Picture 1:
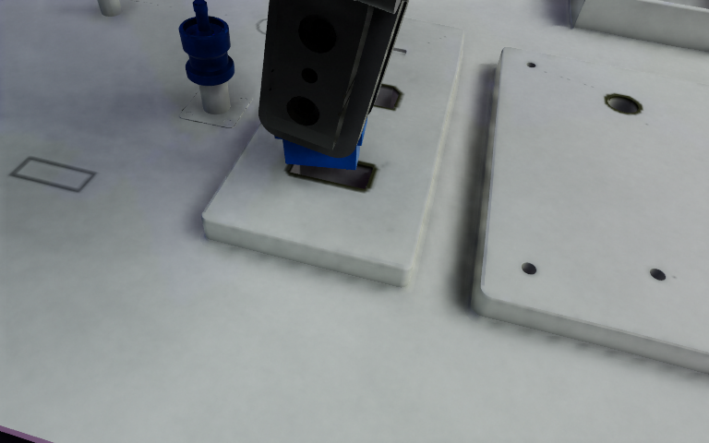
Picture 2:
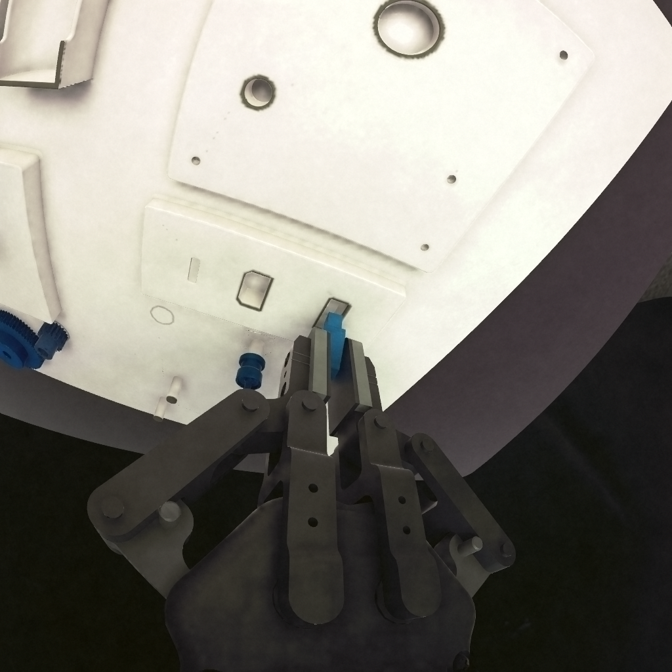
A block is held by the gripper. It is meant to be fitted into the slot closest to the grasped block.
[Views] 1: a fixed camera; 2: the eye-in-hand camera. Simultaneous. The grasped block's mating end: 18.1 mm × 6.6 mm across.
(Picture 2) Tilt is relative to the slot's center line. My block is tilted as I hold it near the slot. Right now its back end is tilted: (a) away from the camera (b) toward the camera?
a
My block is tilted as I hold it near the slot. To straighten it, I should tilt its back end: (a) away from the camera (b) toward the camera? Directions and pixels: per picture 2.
b
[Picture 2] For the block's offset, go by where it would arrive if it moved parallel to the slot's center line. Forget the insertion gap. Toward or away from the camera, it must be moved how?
Toward the camera
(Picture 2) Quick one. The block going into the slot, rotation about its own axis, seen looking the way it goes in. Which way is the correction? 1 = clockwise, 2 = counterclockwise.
1
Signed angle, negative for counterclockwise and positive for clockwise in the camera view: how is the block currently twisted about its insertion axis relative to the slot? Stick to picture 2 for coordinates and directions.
-7°
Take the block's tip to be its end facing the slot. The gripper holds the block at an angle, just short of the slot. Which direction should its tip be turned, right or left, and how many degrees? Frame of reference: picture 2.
Left, 3 degrees
